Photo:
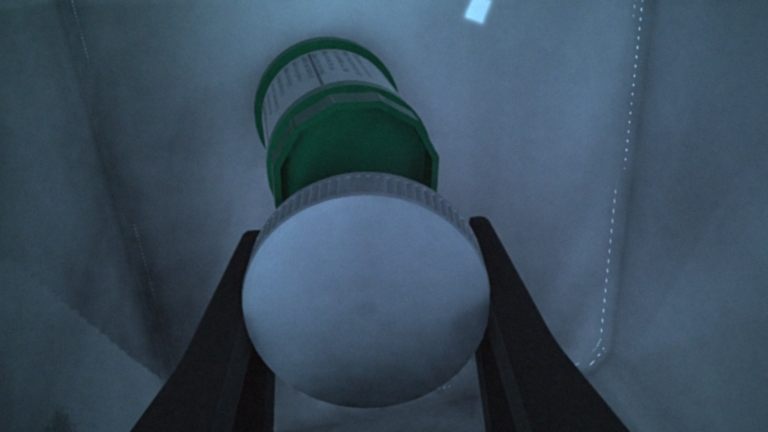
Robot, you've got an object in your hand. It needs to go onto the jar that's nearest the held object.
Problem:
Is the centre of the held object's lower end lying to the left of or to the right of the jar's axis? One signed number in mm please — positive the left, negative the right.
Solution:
5.2
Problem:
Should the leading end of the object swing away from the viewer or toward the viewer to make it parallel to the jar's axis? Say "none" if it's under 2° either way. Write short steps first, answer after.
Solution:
Leading end at [367, 282]
10 mm back along its center line: [366, 312]
If it were straight, that would be at [378, 315]
The difference has a component of 5.7 px toward the viewer
At about 5.01 px/mm, that's 5.7 / 5.01 = 1.1 mm
Its rear end leans asin(1.1 / 10) = 6° that way, so its leading end points away from the viewer
=> Toward
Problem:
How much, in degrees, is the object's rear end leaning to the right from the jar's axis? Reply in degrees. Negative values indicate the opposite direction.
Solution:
-9
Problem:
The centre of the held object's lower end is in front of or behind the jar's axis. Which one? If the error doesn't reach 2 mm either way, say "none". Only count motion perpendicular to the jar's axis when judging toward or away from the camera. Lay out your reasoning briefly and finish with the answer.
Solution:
Leading end at [367, 282], jar at [358, 182]
Gap along the axis ≈ 27.1 mm
Pushed straight on, it lands at [343, 214]
Its miss has a component of 24.8 px away from the viewer
Scale that way ≈ 4.29 px/mm
Offset = 24.8 / 4.29 = 5.8 mm
=> Behind
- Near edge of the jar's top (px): [329, 104]
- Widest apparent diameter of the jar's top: 170 px
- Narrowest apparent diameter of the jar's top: 151 px
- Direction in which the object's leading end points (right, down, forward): [-0.02, -0.40, 0.92]
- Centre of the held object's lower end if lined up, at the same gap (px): [384, 245]
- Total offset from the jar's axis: 7.8 mm
